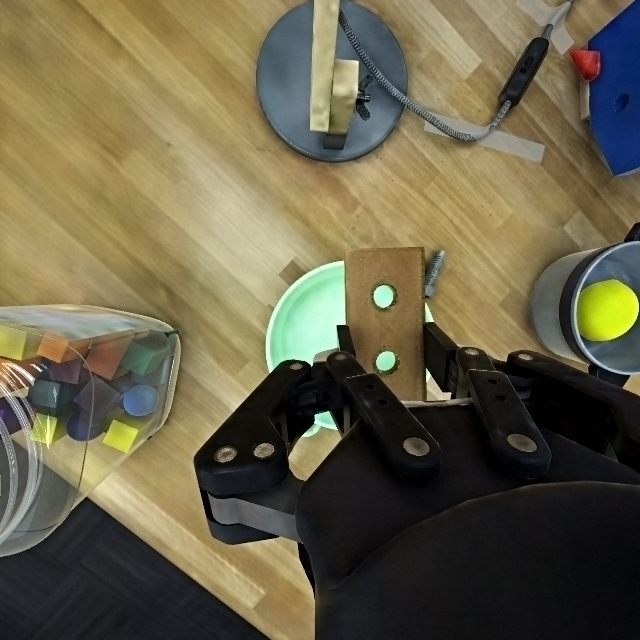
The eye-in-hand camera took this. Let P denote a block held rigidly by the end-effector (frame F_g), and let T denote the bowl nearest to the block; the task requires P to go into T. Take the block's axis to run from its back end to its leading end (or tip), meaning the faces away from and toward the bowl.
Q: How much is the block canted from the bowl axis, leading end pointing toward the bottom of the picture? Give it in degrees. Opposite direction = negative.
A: 2
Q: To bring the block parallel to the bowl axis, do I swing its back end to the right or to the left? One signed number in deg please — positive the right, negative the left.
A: 4
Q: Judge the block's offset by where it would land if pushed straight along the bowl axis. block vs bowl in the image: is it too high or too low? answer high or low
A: high
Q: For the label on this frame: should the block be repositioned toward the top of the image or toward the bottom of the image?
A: Bottom
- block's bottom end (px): (383, 329)
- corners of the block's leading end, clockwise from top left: (343, 252), (419, 249), (421, 404), (347, 406)
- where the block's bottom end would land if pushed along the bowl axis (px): (354, 316)
